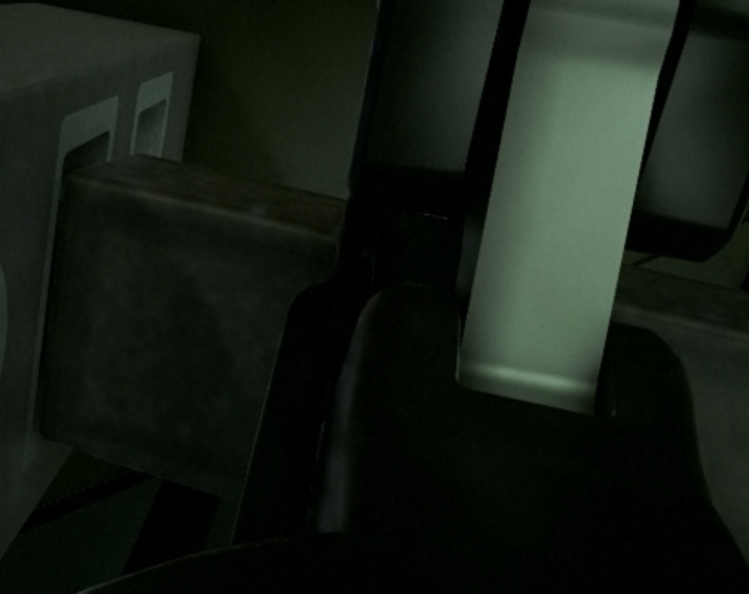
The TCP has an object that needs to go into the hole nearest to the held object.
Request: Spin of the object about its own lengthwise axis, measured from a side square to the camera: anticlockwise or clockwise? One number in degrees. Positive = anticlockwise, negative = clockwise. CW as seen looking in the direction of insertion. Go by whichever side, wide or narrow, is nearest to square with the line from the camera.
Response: 20

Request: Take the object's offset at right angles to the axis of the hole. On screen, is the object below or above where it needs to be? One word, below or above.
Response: below

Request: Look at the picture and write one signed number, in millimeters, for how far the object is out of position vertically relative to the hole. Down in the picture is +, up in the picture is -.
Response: +1.9 mm

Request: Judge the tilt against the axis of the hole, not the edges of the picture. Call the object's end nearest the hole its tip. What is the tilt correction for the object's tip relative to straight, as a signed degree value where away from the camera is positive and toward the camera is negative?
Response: -13°

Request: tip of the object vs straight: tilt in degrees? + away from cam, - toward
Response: +13°

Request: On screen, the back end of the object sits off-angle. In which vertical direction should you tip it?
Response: Up

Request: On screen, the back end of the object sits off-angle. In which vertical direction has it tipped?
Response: Down
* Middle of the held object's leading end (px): (86, 290)
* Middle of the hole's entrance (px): (72, 277)
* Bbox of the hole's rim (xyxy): [30, 128, 110, 436]
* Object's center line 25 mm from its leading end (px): (210, 323)
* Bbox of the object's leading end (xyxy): [32, 150, 137, 439]
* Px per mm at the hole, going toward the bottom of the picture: 5.4
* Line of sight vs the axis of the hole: 77°
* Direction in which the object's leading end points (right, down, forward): [-0.94, -0.24, 0.26]
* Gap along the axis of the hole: 3.3 mm
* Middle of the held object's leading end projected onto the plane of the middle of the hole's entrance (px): (69, 287)
